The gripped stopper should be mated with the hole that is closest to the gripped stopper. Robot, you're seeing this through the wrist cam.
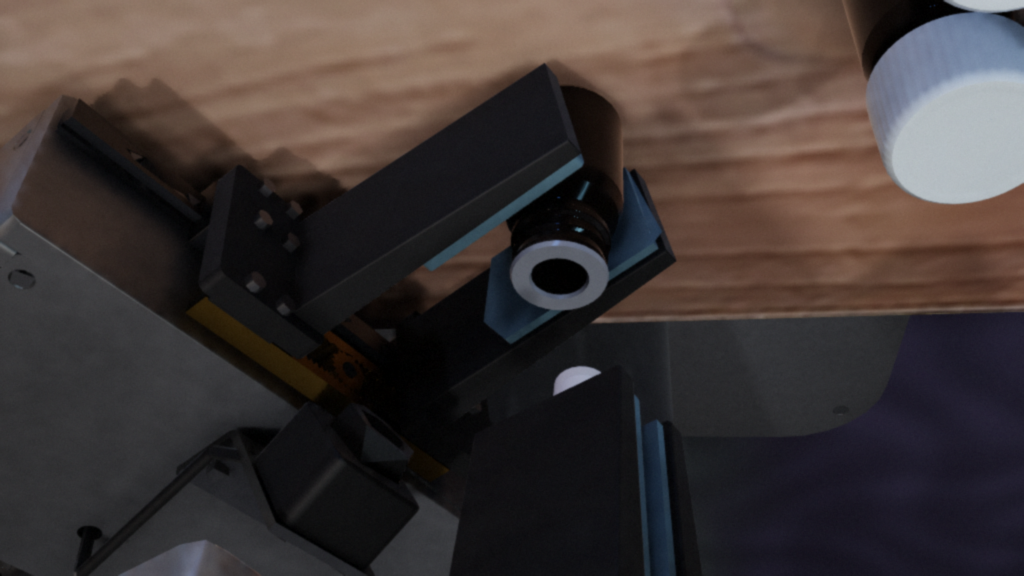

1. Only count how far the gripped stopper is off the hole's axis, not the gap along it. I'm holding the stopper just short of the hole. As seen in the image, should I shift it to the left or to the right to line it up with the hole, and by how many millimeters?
To the left, 4.8 mm
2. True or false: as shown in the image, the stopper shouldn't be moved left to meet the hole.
False
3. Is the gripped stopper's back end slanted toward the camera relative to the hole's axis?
yes
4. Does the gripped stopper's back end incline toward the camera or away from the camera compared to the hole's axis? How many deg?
toward, 9°
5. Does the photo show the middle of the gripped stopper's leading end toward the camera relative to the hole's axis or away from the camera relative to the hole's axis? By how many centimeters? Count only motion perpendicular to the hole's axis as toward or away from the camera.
away, 0.55 cm
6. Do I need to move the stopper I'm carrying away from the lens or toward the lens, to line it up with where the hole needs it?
I need to move it toward the lens.
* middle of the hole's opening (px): (559, 279)
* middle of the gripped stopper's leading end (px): (581, 385)
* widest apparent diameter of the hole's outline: 57 px
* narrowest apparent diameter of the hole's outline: 38 px
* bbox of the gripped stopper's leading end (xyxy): [553, 365, 609, 405]
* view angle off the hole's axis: 48°
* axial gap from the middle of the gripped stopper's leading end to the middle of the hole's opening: 2.11 cm
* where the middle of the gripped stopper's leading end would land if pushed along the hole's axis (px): (583, 298)
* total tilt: 9°
